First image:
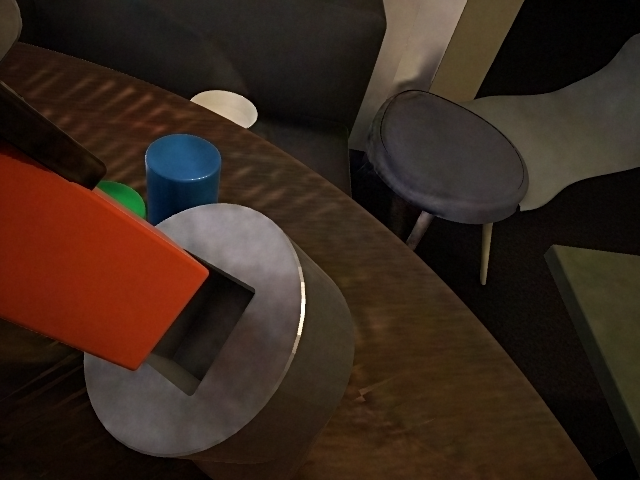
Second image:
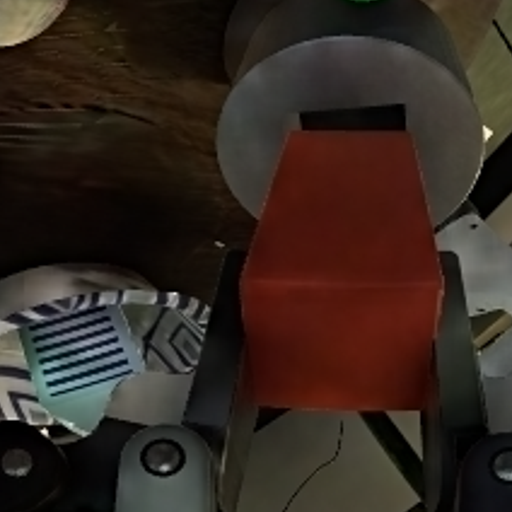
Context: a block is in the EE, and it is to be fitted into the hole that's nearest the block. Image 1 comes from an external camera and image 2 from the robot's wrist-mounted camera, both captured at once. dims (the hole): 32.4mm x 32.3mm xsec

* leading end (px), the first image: (151, 297)
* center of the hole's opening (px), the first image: (185, 316)
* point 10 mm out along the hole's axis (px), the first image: (163, 305)
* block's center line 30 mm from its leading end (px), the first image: (48, 240)
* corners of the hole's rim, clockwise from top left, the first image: (181, 247), (257, 290), (191, 398), (119, 340)
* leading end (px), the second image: (349, 184)
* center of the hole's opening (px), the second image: (349, 159)
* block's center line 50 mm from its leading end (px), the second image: (341, 318)
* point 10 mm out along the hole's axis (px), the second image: (348, 183)
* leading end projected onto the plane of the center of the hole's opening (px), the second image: (350, 153)
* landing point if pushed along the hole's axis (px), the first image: (181, 312)
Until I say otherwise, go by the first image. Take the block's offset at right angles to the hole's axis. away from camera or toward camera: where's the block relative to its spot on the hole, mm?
away from camera, 2.1 mm
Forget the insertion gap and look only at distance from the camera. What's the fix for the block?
Move it toward the camera.
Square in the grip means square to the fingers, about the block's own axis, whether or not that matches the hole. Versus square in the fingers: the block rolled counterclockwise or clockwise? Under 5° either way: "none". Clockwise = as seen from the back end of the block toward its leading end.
none
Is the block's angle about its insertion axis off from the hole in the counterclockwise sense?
No.
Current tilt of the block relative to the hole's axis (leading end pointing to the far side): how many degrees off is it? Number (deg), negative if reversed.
-12.1
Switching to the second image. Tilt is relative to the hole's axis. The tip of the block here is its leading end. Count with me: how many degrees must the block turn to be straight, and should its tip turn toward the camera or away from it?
12.3 degrees, toward the camera.
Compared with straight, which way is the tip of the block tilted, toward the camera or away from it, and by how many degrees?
Away from the camera, 12.3°
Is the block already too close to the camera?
Yes
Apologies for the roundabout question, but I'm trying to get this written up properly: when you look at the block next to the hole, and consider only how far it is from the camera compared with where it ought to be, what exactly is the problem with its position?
It's too close to the camera
